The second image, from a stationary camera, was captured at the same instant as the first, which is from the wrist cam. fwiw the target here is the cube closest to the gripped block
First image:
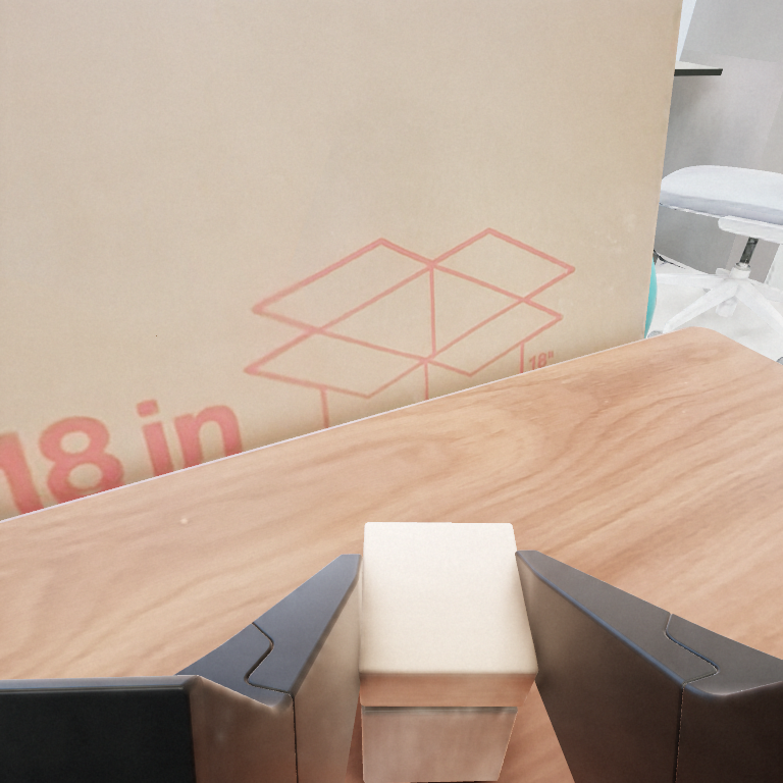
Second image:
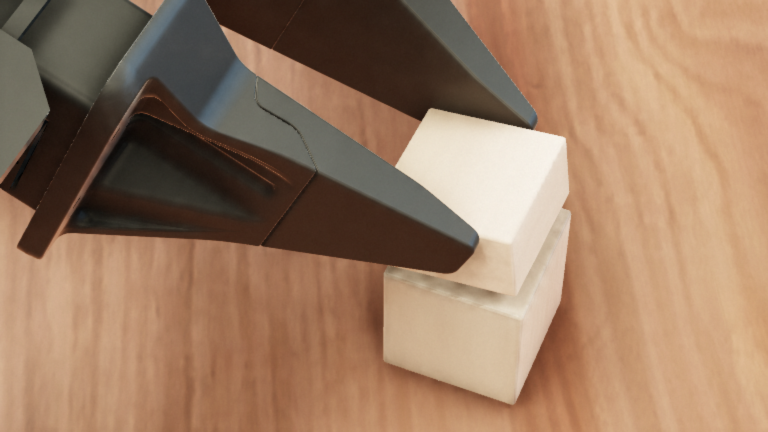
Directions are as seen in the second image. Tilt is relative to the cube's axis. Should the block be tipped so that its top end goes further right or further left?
right
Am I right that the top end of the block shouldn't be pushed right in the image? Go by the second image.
No
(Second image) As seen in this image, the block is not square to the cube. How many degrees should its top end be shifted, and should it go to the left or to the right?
6 degrees, to the right
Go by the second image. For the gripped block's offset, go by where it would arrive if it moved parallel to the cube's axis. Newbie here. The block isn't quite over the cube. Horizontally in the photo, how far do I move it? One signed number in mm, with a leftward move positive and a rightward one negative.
-0.6 mm
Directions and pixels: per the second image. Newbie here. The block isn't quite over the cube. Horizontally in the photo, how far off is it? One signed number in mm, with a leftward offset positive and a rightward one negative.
+0.6 mm
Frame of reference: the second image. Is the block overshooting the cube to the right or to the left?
left
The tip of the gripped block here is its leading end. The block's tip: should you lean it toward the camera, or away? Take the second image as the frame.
away
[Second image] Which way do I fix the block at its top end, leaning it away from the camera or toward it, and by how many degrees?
Toward the camera, 4°
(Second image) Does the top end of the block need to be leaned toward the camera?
Yes
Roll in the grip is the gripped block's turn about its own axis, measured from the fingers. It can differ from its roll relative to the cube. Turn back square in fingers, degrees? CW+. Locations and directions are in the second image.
-2°
